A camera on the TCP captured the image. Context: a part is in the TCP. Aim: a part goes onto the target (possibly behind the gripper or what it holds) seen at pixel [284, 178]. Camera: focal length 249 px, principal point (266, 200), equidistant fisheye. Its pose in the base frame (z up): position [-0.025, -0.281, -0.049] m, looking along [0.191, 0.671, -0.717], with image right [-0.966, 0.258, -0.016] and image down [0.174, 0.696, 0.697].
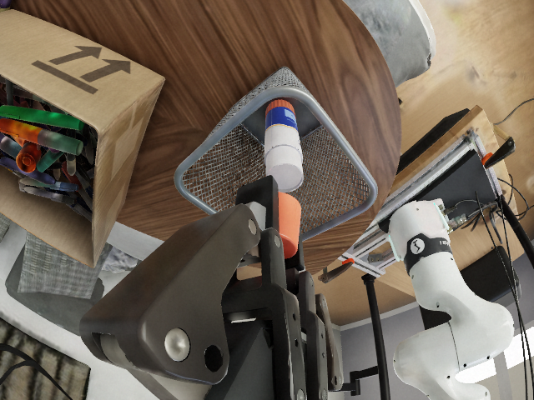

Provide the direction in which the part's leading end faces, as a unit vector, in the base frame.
[-0.15, -0.05, -0.99]
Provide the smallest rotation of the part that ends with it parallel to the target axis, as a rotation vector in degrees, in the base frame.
[3, -8, 0]
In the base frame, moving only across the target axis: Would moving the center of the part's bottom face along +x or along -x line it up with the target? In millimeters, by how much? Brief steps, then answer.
Move right ≈ 5.1 mm, along [-0.98, 0.19, 0.00]
Move to the far side ≈ -2.6 mm, along [0.19, 0.98, 0.00]
x: 5.1 × -0.98 + -2.6 × 0.19 = -5.5 mm
Final answer: -x, 5.5 mm
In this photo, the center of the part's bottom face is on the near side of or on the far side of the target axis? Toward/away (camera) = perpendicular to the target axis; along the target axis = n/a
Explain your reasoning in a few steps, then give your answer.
Leading end at (277, 207), target at (284, 178)
Gap along the axis ≈ 21.8 mm
Pushed straight on, it lands at (276, 182)
Its miss has a component of 3.3 px to the far side
Scale that way ≈ 1.26 px/mm
Offset = 3.3 / 1.26 = 2.6 mm
Final answer: Far side
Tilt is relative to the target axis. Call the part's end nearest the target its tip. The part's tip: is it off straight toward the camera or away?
Toward, by 4°.
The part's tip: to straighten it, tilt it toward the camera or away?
Away, by 4°.
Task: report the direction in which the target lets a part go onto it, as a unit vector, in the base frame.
[0.00, 0.00, -1.00]
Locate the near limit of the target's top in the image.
(284, 163)
